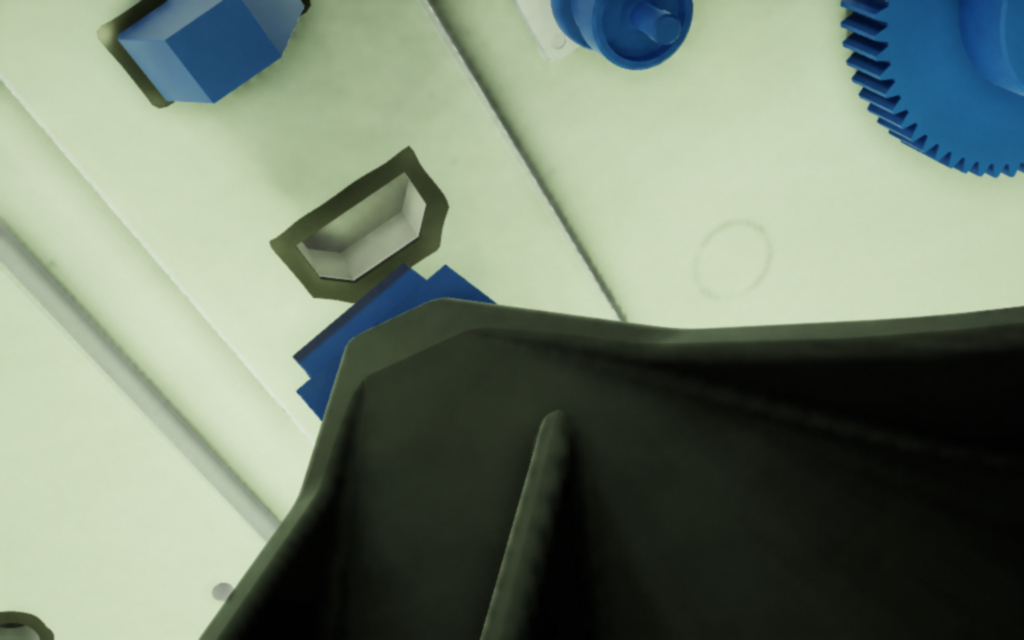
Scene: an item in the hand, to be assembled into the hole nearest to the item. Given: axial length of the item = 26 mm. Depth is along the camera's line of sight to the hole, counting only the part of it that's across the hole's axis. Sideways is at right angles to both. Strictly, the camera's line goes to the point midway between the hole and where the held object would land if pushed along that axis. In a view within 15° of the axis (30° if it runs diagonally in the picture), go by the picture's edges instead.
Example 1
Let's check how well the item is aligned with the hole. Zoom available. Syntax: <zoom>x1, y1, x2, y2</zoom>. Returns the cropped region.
<zoom>160, 100, 490, 430</zoom>
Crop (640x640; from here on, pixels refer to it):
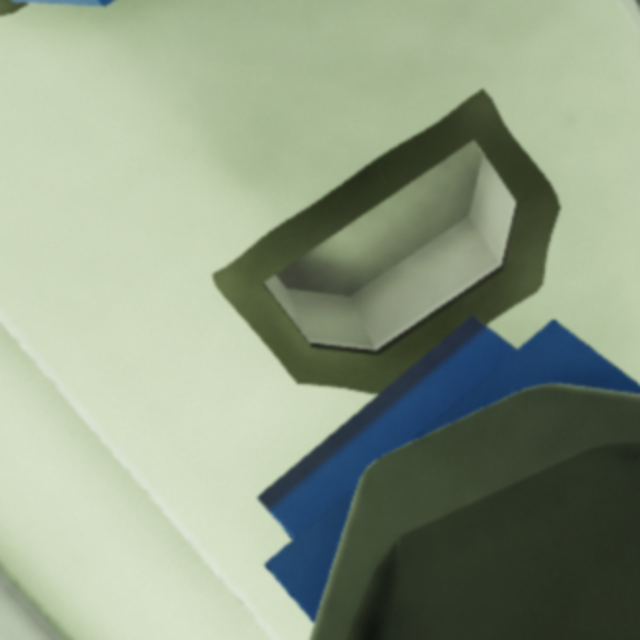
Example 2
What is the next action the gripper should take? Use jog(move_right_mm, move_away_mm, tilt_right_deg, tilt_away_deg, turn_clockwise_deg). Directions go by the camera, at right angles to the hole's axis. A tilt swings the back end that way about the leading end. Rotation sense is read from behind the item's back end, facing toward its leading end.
jog(5.8, 3.4, -11, 0, 0)
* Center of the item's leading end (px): x=402, y=450
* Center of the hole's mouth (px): x=405, y=262
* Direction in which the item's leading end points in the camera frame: [-0.46, -0.34, 0.82]
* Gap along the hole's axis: 31.8 mm
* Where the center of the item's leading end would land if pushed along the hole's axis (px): x=313, y=259
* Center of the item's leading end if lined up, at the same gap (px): x=509, y=451
